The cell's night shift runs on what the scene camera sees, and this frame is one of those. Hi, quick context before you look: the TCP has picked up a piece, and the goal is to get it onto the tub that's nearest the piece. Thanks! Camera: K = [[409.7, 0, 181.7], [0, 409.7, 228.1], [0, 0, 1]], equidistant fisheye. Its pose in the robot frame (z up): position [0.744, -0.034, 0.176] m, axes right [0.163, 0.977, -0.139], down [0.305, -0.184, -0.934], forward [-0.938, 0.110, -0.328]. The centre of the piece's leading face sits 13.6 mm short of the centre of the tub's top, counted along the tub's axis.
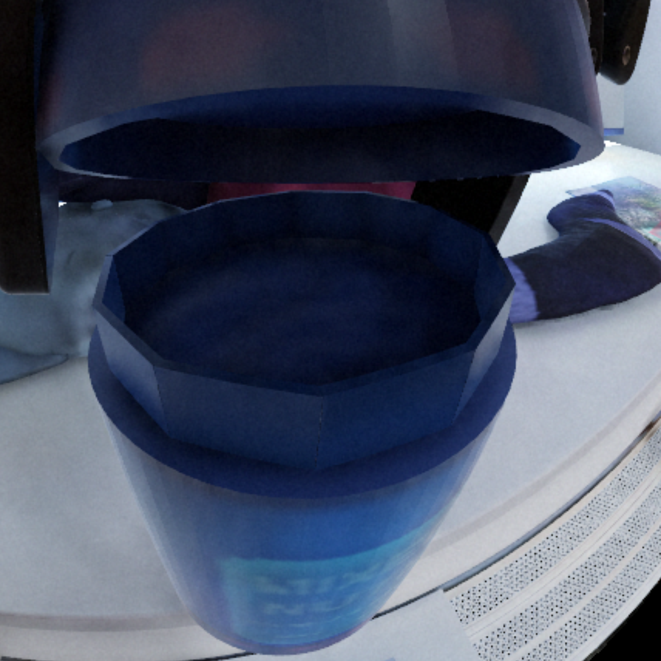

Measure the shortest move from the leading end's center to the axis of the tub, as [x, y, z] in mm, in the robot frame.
[-5.4, -0.5, 0.0]

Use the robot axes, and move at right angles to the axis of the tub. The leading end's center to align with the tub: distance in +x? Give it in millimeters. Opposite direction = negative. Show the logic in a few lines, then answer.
Move right ≈ -2.8 mm, along [0.44, 0.90, 0.00]
Move away from the camera ≈ 4.6 mm, along [-0.90, 0.44, 0.00]
x: -2.8 × 0.44 + 4.6 × -0.9 = -5.4 mm
Answer: -5.4

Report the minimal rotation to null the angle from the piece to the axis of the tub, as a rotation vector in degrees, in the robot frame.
[10, 16, 0]

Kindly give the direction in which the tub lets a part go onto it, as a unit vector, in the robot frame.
[0.00, 0.00, -1.00]

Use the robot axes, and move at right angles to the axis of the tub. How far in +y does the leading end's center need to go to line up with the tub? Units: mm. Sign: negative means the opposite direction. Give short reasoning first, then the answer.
Move right ≈ -2.8 mm, along [0.44, 0.90, 0.00]
Move away from the camera ≈ 4.6 mm, along [-0.90, 0.44, 0.00]
y: -2.8 × 0.9 + 4.6 × 0.44 = -0.5 mm
Answer: -0.5

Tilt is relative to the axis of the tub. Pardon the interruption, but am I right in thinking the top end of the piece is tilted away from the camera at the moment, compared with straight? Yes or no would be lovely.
Yes

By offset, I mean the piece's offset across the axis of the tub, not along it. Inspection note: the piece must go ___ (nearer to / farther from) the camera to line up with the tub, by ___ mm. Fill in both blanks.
Farther from, 4.6 mm

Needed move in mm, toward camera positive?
-4.6 mm

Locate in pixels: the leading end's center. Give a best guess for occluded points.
(319, 165)

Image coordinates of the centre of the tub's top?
(304, 245)

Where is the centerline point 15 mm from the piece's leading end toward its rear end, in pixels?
(313, 61)

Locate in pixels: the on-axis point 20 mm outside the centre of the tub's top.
(296, 117)

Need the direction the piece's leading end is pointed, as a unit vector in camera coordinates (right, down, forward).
[0.01, 1.00, 0.04]

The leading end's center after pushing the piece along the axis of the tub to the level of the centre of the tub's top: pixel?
(322, 257)
